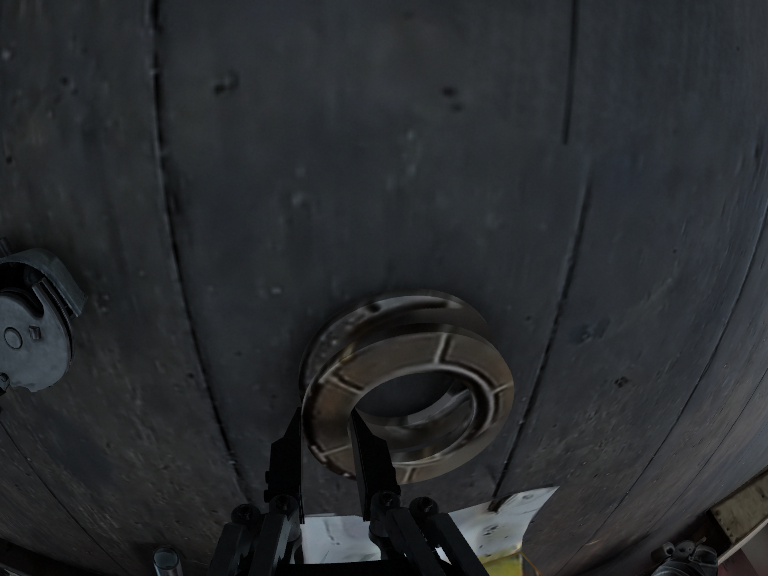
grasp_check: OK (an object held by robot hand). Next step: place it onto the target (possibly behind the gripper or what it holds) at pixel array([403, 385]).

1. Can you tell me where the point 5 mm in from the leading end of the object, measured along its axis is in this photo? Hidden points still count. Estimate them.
(411, 419)

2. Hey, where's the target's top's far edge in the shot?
(420, 444)

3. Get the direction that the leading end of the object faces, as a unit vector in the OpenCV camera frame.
[-0.16, -0.46, 0.88]

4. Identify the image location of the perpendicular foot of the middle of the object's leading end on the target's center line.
(408, 404)

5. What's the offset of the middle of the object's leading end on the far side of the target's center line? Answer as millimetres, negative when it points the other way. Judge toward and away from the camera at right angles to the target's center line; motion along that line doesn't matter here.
5.7

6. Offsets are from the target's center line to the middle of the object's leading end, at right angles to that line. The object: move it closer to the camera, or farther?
Closer

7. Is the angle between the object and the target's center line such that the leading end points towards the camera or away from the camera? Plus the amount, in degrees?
1° away
